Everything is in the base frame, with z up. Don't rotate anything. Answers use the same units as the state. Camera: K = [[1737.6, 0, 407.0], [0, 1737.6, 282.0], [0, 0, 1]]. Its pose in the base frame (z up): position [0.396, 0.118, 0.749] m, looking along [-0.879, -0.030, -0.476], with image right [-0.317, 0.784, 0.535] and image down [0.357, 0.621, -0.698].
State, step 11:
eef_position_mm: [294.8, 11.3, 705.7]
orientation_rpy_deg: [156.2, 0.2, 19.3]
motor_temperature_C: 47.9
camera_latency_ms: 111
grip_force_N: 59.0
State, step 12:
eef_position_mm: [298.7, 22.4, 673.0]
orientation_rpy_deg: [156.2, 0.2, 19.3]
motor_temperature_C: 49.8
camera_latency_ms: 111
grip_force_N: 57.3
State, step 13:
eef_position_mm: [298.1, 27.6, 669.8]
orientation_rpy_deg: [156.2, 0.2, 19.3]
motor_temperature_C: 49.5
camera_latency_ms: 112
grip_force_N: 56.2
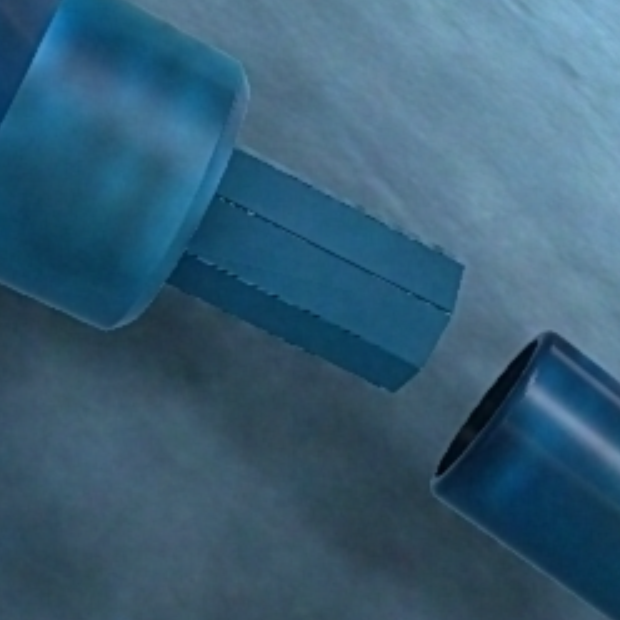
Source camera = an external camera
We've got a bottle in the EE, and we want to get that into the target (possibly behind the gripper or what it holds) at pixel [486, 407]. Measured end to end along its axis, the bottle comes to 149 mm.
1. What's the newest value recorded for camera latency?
112 ms

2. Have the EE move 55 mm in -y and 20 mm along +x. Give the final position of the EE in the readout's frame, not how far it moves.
[318.1, -27.4, 669.8]
